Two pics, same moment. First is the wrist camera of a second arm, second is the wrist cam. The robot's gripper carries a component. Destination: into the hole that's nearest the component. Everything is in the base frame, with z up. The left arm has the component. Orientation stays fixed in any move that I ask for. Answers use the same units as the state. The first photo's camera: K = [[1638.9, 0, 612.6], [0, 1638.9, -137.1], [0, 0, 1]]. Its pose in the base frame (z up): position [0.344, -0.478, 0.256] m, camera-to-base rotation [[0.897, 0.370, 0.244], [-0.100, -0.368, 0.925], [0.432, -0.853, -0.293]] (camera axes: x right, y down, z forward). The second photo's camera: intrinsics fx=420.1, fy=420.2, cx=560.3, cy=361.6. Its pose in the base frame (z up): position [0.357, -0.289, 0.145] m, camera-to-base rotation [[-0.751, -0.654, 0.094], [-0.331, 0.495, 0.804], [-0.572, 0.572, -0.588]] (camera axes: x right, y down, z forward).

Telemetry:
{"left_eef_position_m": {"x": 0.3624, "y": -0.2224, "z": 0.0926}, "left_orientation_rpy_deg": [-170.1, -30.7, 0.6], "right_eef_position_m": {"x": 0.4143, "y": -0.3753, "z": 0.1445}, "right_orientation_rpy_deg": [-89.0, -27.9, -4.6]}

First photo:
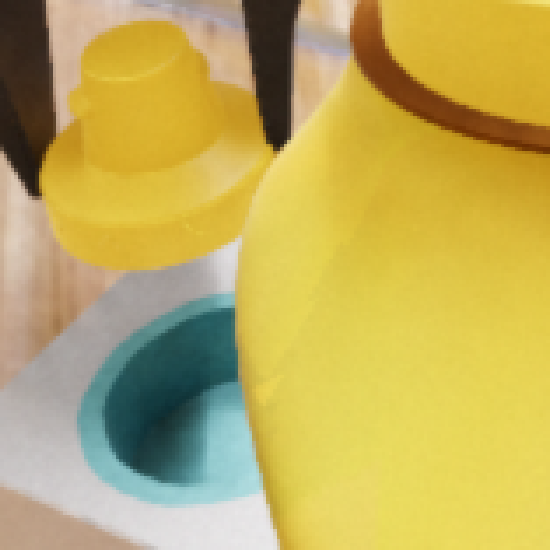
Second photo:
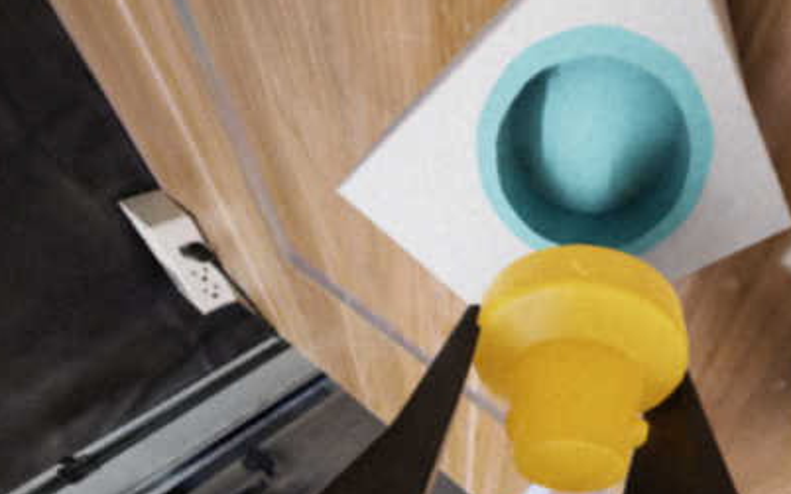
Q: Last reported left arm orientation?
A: [-170.1, -30.7, 0.6]
